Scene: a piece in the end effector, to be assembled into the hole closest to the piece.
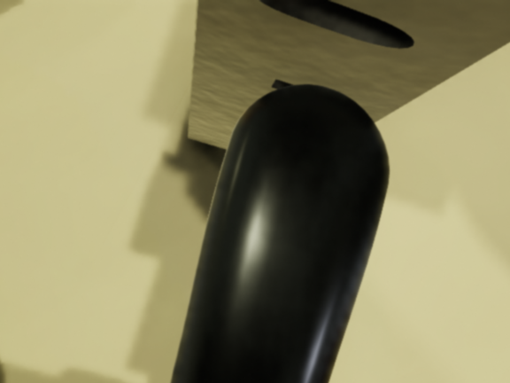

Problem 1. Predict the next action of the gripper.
Swing the piece's rear end 5.3 degrees to the far side, pivoting on its leading end. Shift the piece 1.9 mm left. Then guide it straight in.
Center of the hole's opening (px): (333, 17)
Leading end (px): (329, 89)
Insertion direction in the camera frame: [0.25, -0.96, 0.10]
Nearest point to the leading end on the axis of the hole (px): (315, 87)
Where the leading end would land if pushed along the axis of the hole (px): (347, 18)
